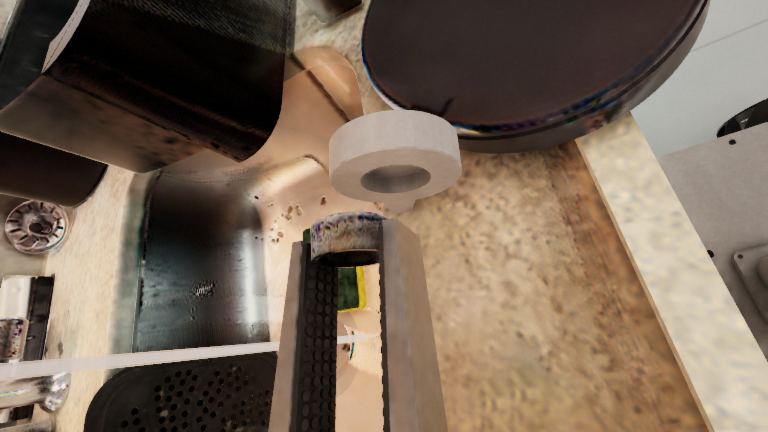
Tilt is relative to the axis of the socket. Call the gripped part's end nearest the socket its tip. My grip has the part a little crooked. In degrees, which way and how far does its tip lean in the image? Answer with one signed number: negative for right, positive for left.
2.0°
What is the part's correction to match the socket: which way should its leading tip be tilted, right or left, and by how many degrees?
Right, 2.0 degrees
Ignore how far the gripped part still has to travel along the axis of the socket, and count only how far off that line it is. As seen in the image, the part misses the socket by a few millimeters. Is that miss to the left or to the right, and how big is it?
To the left, 18.8 mm
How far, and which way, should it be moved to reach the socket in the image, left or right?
18.8 mm right
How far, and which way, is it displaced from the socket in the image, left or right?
18.8 mm left
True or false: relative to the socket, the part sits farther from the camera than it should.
False
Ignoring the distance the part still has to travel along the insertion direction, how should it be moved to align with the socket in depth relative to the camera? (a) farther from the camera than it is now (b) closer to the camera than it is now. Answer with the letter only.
a
